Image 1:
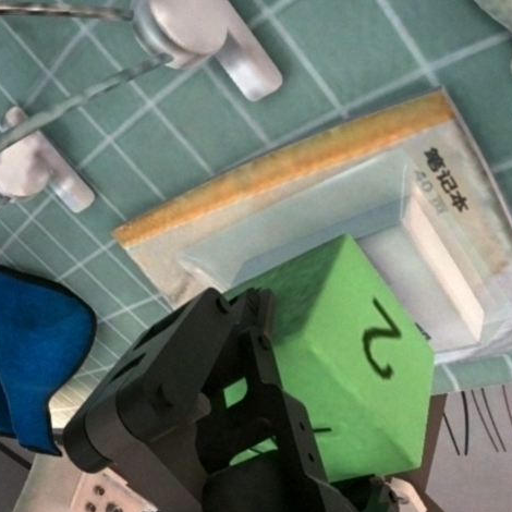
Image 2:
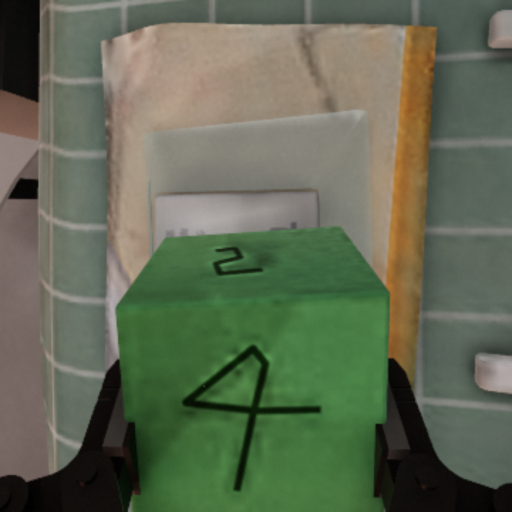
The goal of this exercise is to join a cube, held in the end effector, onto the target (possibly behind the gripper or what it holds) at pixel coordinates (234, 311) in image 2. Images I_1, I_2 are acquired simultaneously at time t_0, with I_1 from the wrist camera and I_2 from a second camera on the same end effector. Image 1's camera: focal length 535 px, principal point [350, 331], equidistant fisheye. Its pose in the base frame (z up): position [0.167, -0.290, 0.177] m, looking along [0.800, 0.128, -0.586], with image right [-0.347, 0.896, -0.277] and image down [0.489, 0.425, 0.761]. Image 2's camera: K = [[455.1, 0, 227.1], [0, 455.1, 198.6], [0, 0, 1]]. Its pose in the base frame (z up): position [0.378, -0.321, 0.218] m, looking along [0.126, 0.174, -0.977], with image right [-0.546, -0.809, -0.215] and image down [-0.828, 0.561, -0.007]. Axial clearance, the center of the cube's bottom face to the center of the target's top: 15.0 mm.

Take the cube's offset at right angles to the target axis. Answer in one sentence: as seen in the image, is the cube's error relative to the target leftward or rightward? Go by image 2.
Its error is rightward.
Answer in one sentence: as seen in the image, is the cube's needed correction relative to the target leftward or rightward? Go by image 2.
Its needed correction is leftward.
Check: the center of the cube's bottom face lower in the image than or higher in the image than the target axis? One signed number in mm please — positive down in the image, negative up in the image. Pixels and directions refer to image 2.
-1
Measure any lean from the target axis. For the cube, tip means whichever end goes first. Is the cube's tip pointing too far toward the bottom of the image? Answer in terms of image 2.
No
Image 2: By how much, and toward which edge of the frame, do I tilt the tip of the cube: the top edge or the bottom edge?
11° toward the bottom edge
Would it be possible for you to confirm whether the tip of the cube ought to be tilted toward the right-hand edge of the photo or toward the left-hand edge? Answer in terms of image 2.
It ought to be tilted toward the right-hand edge.
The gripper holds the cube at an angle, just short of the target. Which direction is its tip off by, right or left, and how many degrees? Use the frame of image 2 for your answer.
Left, 9 degrees
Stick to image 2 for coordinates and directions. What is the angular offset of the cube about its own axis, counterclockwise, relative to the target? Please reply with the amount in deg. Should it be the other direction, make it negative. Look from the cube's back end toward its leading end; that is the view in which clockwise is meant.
-1
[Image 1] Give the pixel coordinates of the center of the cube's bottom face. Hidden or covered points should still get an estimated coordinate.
[324, 323]
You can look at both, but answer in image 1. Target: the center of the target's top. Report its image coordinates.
[349, 313]
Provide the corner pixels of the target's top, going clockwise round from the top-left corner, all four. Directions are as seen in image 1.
[216, 285], [403, 212], [495, 344], [313, 378]
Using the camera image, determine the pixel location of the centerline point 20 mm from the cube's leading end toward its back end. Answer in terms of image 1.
[313, 352]
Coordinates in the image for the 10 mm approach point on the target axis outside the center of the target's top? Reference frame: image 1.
[342, 329]
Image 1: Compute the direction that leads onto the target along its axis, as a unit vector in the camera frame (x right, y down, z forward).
[0.28, -0.76, 0.59]
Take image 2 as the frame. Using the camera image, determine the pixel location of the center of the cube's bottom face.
[253, 319]
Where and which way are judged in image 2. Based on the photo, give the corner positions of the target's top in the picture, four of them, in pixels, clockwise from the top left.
[144, 185], [325, 178], [334, 449], [150, 434]
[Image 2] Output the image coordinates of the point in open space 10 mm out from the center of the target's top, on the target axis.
[229, 317]
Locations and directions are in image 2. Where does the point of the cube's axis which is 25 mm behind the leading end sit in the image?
[253, 352]
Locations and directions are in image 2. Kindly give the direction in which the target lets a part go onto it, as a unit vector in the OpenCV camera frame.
[0.21, 0.01, 0.98]
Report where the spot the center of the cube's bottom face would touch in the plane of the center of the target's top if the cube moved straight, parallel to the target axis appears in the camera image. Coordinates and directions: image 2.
[259, 310]
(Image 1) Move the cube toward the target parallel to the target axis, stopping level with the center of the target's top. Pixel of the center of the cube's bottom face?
[334, 298]
